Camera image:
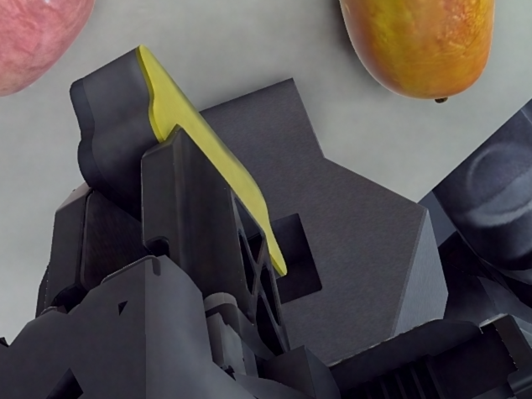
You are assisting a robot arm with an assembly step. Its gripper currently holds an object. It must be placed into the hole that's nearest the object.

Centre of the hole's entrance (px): (276, 260)
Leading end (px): (245, 247)
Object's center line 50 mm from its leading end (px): (155, 152)
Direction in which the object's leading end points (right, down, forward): [0.40, 0.53, 0.75]
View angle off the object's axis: 39°
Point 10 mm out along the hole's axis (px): (266, 238)
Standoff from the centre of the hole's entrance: 18 mm
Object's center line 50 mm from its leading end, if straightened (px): (180, 112)
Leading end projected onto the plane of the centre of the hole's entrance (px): (264, 287)
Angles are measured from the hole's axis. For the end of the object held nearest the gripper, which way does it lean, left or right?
left
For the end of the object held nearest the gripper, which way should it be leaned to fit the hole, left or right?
right
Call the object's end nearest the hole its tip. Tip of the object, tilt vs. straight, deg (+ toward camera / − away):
-11°
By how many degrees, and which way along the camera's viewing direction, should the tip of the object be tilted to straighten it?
11° toward the camera
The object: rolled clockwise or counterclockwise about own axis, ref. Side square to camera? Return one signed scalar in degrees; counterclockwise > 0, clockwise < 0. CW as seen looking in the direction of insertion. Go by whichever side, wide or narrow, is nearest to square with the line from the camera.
-21
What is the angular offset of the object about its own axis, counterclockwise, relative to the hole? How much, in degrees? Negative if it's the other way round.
1
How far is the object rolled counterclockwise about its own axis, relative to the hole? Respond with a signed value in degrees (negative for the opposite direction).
1
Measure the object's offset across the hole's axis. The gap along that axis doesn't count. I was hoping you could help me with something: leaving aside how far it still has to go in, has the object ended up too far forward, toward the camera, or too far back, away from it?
forward
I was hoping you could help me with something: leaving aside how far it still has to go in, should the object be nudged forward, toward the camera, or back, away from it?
back
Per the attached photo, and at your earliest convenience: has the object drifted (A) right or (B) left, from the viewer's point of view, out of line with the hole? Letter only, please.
B
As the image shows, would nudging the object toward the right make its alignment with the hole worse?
No
